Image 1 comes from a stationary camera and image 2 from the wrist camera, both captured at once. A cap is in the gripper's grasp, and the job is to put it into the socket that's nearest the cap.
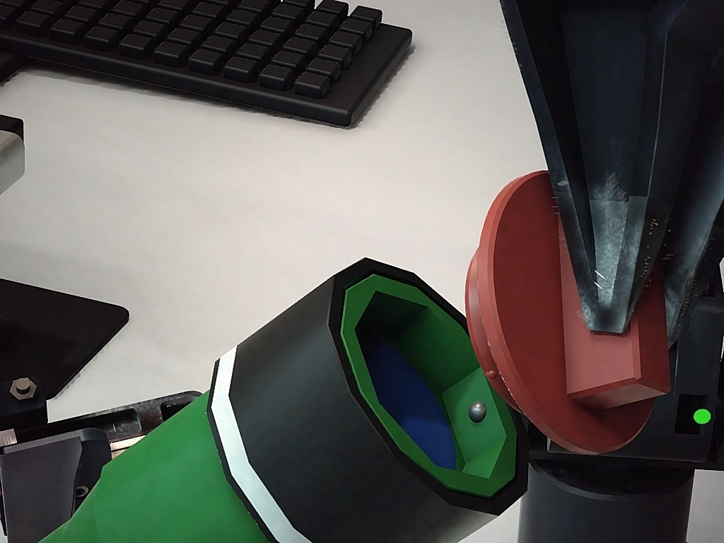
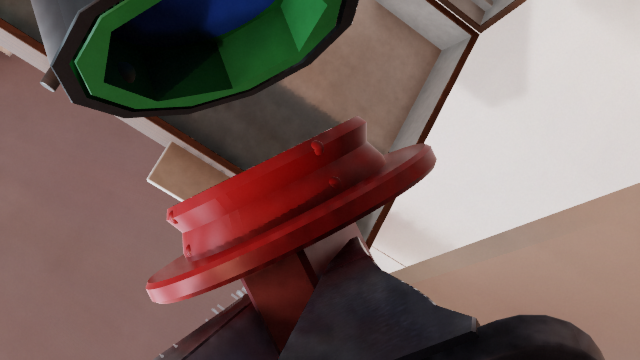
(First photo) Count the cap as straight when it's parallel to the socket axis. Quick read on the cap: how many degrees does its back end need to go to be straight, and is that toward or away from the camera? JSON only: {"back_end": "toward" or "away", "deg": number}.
{"back_end": "away", "deg": 10}
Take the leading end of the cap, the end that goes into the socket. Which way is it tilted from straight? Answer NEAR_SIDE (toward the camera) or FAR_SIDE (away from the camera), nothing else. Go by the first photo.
FAR_SIDE
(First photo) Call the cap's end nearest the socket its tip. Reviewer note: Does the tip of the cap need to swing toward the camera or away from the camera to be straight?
The tip needs to swing 10° toward the camera.
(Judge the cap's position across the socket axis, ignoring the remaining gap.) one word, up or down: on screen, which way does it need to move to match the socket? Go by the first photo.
up
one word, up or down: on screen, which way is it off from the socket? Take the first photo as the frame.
down
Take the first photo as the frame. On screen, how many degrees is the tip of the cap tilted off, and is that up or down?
16°, up
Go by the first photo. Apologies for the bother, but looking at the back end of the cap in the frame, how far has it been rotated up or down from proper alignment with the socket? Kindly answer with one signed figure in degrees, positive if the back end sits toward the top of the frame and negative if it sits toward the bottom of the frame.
-16°
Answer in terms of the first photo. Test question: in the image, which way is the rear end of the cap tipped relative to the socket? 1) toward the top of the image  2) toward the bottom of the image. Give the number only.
2
